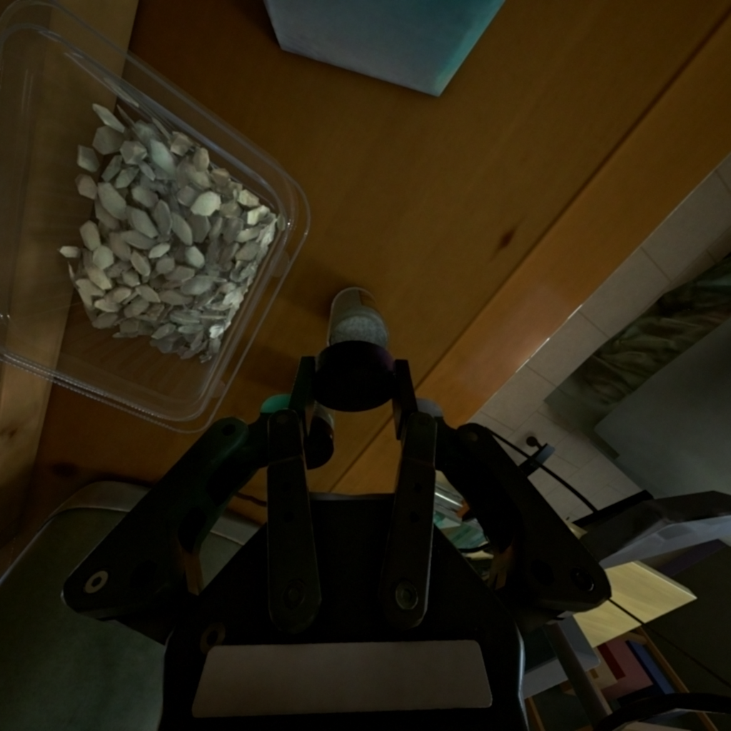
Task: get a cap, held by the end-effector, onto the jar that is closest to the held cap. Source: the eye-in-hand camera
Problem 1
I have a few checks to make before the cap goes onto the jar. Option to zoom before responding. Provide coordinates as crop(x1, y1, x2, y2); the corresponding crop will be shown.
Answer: crop(290, 290, 460, 460)
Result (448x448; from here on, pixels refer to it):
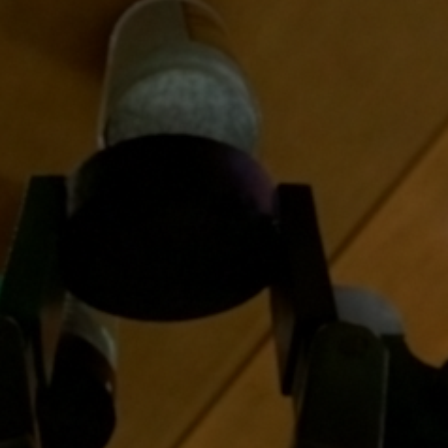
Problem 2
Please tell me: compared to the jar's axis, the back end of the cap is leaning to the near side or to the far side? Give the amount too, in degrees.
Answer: 23° to the far side
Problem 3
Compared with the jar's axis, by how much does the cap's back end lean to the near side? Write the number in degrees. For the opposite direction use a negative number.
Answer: -23
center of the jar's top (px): (181, 141)
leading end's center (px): (168, 211)
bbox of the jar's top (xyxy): [108, 70, 253, 205]
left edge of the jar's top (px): (106, 147)
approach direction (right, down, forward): [-0.07, -0.45, 0.89]
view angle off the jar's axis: 22°
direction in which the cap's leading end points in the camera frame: [-0.06, -0.76, 0.65]
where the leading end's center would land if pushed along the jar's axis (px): (163, 142)
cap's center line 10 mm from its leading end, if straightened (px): (169, 235)
